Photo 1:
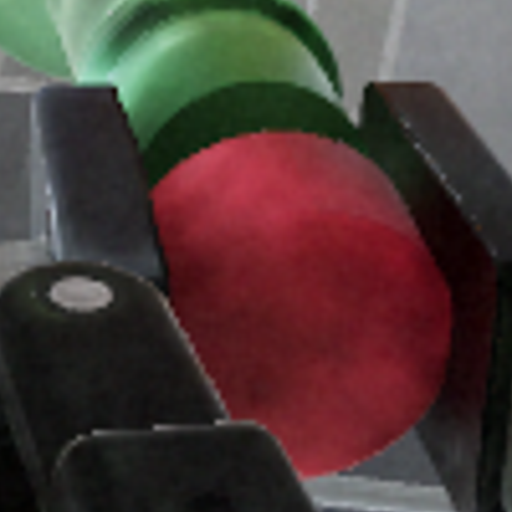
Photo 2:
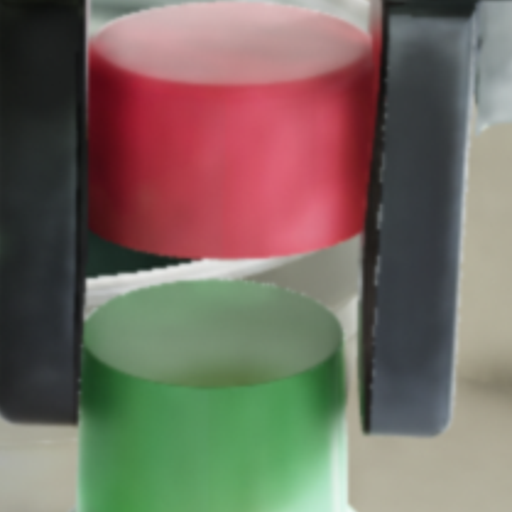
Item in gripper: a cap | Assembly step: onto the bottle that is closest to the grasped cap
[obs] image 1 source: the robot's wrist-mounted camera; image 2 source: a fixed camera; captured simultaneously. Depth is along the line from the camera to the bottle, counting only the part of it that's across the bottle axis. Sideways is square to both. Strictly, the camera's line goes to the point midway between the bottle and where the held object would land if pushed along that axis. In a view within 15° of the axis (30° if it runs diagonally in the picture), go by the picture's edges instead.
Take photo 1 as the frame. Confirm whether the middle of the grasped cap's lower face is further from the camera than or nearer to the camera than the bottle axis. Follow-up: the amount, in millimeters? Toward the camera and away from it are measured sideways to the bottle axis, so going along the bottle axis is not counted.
0.5 mm further

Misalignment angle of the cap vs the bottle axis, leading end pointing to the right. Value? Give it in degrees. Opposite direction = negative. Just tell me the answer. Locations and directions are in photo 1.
2

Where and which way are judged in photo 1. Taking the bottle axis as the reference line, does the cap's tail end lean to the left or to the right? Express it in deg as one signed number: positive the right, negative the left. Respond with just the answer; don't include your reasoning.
-2

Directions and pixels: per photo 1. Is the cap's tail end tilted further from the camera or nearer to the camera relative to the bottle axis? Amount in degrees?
4 degrees further

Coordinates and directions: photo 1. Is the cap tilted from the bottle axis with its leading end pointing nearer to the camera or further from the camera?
Nearer

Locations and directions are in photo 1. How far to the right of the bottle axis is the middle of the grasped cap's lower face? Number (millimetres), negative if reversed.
-1.6
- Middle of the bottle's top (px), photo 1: (253, 193)
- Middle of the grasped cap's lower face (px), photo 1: (265, 259)
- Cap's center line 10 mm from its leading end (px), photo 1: (293, 328)
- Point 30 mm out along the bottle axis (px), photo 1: (345, 373)
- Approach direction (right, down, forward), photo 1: [-0.07, -0.28, 0.96]
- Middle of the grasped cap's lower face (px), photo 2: (226, 210)
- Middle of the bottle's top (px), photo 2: (211, 331)
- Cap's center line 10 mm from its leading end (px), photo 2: (227, 90)
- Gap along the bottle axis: 10.0 mm
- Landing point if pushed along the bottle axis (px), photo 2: (226, 325)
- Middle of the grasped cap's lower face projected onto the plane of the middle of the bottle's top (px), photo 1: (239, 206)
